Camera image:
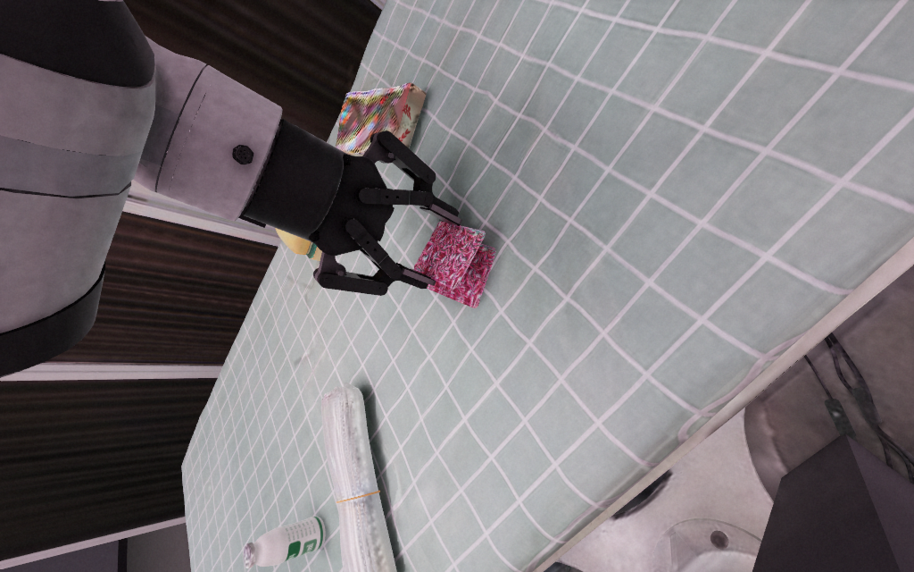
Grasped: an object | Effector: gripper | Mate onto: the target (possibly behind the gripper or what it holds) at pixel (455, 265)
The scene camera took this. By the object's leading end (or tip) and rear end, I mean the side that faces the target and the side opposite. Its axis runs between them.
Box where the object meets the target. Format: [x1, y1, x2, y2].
[390, 190, 560, 360]
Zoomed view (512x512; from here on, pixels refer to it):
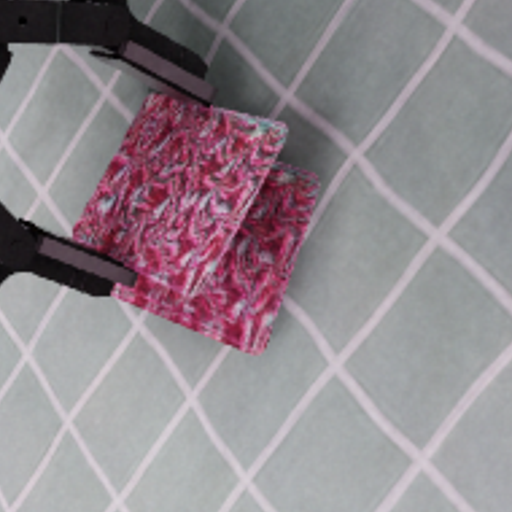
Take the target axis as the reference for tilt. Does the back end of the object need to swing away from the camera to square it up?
No
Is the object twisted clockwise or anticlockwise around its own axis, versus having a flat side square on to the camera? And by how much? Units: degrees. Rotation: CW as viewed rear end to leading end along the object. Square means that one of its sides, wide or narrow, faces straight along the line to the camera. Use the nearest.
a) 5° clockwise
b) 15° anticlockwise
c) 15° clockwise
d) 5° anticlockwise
d
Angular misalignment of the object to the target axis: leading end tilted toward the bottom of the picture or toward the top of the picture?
Down
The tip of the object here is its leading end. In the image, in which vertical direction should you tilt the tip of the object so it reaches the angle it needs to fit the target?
Up
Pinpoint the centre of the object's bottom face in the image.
[155, 216]
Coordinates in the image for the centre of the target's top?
[196, 227]
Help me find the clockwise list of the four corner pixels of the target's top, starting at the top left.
[141, 115], [324, 175], [260, 356], [90, 271]
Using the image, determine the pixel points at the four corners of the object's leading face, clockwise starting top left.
[121, 146], [259, 192], [195, 302], [68, 236]
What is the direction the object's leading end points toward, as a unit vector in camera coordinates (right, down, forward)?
[0.70, 0.44, 0.57]
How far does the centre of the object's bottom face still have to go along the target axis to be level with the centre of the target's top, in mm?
19 mm
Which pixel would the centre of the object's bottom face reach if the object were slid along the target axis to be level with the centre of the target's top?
[197, 228]
